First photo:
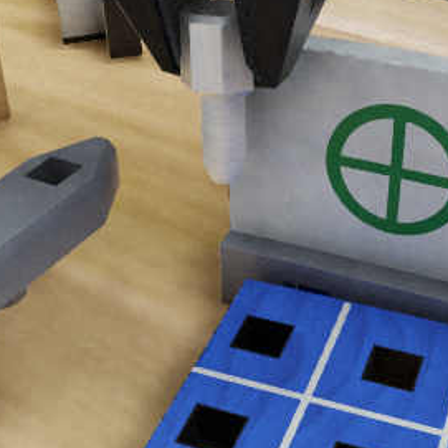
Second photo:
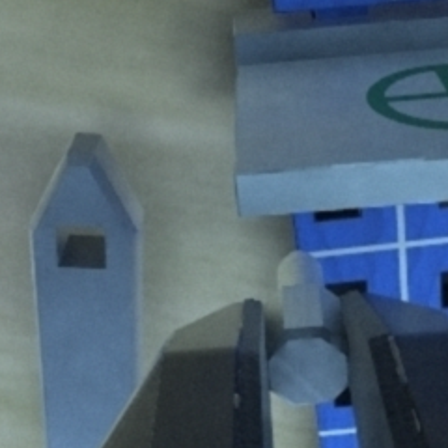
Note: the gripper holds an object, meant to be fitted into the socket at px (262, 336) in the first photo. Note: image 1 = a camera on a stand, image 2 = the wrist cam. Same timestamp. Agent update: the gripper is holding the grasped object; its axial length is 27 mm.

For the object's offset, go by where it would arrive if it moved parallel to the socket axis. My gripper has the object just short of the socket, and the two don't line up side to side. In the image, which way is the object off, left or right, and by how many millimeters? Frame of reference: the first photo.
Left, 5.6 mm
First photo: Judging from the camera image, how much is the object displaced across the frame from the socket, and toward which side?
5.6 mm toward the left
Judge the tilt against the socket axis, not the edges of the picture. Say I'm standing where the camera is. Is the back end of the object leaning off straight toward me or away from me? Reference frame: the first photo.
Away
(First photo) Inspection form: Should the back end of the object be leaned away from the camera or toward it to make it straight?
The back end should be leaned 4.4° toward the camera.
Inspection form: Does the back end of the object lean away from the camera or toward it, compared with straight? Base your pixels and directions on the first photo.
The back end leans 4.4° away from the camera.
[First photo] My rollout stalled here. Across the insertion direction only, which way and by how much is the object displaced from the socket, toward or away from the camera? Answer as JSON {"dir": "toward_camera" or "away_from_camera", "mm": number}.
{"dir": "away_from_camera", "mm": 6.8}
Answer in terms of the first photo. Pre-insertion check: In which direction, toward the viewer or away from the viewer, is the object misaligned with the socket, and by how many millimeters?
Away from the viewer, 6.8 mm
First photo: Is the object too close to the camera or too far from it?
Too far
